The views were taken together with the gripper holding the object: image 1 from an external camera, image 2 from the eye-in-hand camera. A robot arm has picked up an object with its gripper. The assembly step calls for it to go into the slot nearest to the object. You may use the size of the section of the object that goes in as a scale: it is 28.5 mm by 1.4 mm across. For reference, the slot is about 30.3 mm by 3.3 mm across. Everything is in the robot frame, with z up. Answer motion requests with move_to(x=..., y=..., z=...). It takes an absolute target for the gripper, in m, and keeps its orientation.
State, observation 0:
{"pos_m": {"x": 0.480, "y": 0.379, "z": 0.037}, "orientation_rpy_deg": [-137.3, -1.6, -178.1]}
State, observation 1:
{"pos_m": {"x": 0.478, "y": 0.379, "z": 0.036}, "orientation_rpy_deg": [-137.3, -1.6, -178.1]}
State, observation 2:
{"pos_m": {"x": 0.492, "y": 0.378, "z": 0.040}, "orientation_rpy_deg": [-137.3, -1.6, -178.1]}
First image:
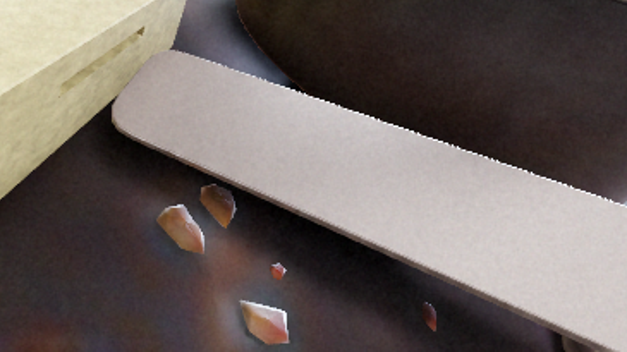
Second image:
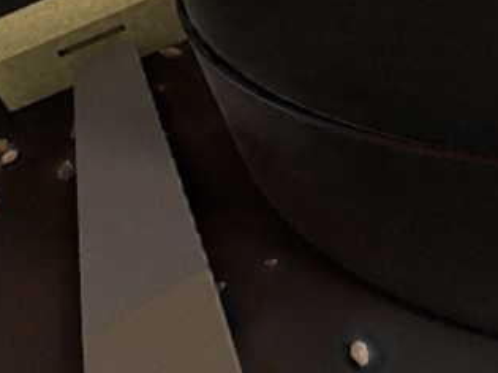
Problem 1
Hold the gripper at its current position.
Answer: move_to(x=0.492, y=0.378, z=0.040)
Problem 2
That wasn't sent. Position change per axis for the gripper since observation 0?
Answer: {"x": 0.012, "y": -0.001, "z": 0.003}
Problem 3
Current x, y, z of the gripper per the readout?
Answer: {"x": 0.492, "y": 0.378, "z": 0.040}
